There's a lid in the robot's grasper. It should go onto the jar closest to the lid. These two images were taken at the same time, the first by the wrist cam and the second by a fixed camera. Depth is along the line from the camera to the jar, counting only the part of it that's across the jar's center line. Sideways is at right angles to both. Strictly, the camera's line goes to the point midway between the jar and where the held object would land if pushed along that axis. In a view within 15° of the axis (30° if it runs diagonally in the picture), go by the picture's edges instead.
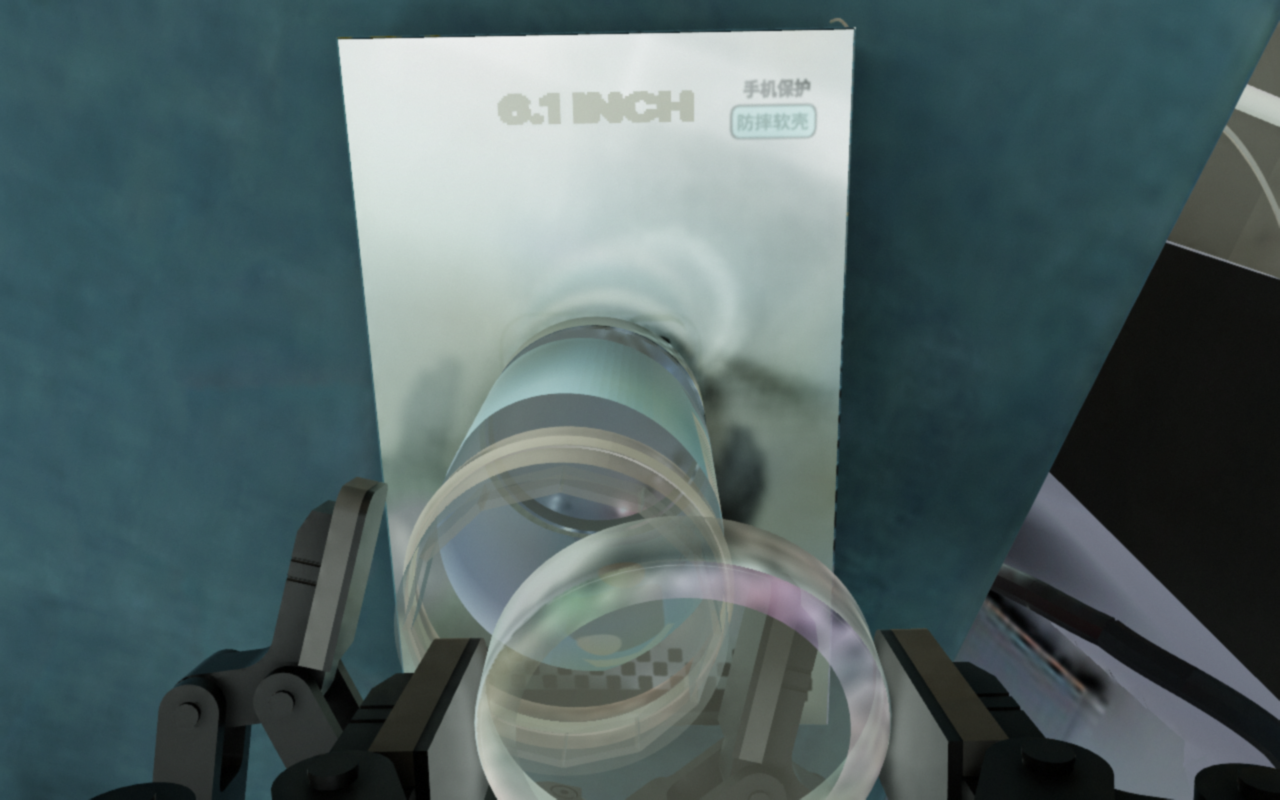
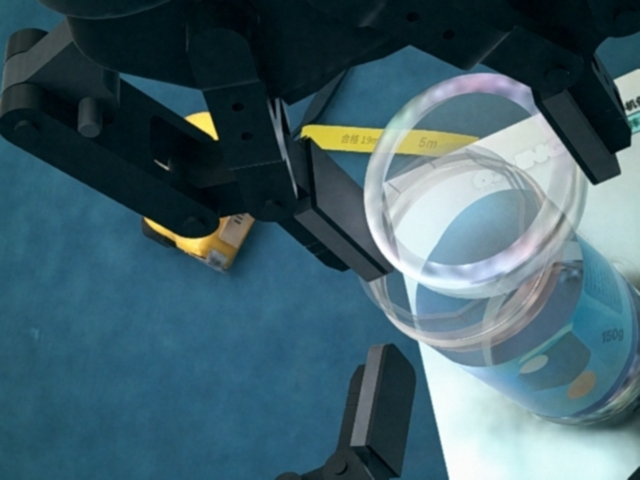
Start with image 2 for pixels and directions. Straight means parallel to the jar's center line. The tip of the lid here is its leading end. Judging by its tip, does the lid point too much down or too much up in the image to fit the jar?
up

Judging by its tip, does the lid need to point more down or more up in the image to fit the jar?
down

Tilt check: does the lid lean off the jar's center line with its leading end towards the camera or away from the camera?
Away

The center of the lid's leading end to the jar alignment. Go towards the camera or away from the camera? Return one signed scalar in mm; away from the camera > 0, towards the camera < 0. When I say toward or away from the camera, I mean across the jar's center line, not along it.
10.5

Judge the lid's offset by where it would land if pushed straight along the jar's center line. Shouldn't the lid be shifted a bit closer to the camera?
No
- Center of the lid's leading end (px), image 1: (680, 686)
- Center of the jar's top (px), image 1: (560, 629)
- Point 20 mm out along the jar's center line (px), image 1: (548, 704)
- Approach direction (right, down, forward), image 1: [0.01, -0.30, 0.95]
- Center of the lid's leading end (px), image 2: (480, 191)
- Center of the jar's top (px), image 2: (438, 230)
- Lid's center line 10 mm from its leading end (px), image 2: (465, 179)
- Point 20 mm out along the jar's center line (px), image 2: (404, 203)
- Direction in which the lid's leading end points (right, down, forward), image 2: [0.48, 0.26, 0.84]
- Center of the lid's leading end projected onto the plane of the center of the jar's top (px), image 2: (501, 210)
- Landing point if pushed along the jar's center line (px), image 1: (678, 637)

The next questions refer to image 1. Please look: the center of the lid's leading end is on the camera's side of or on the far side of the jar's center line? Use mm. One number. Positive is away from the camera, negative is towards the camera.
0.4

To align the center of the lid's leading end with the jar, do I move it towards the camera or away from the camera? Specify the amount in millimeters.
0.4 mm towards
